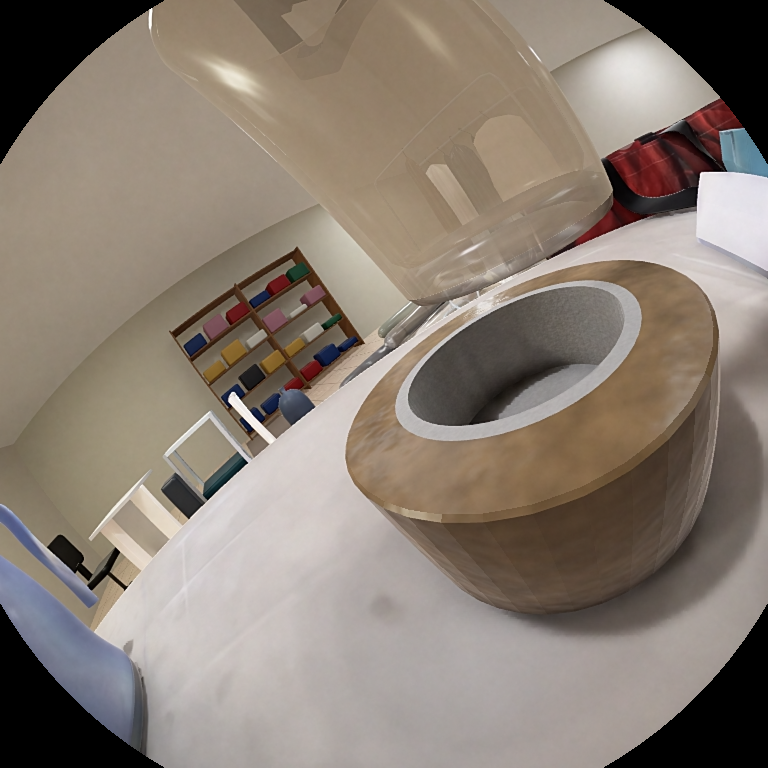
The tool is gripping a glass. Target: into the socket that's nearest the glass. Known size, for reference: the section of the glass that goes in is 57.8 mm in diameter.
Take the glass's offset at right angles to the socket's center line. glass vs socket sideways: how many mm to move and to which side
10.9 mm, left
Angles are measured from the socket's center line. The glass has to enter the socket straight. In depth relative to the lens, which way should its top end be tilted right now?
Away from the lens
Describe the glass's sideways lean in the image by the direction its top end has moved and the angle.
Left, 2°
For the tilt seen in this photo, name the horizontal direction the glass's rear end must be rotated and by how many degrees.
Right, 2°
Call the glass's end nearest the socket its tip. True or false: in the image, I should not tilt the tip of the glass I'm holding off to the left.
False
